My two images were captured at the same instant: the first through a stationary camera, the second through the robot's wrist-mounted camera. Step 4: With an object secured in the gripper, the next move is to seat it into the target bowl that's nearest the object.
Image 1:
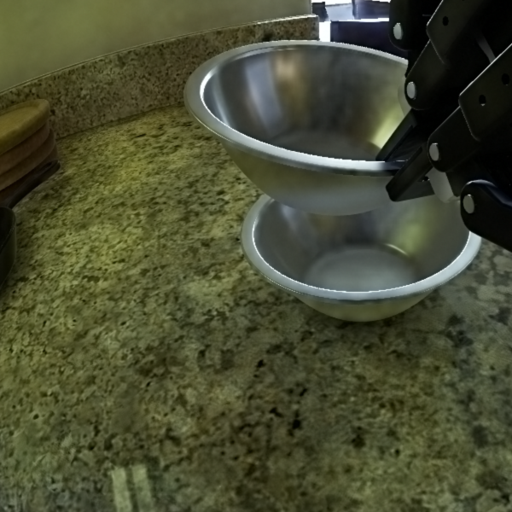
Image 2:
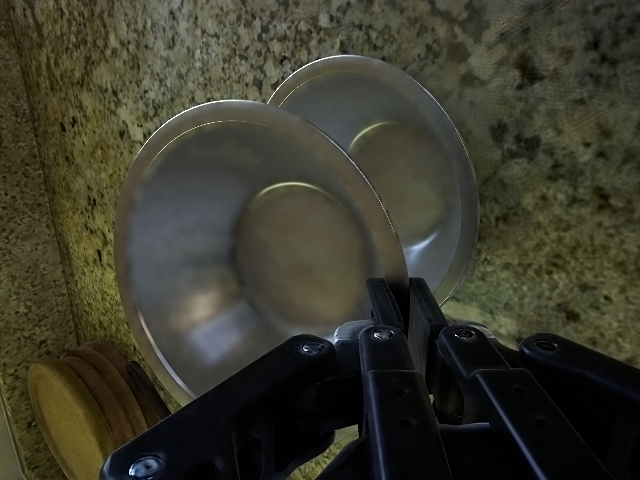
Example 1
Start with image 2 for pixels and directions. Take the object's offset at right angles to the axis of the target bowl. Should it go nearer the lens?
Yes
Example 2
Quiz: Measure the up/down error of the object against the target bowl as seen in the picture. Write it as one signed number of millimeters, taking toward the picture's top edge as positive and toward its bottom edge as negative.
-17.4 mm
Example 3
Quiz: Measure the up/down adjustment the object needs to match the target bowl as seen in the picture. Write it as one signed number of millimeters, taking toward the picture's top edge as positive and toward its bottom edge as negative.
+17.4 mm
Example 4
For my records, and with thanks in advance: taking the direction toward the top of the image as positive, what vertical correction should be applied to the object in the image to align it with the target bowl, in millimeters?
+17.4 mm
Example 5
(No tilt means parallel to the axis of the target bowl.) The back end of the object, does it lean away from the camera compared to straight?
No
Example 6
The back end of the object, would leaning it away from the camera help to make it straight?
Yes
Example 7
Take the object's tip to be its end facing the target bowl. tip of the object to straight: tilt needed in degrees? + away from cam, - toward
-12.6°
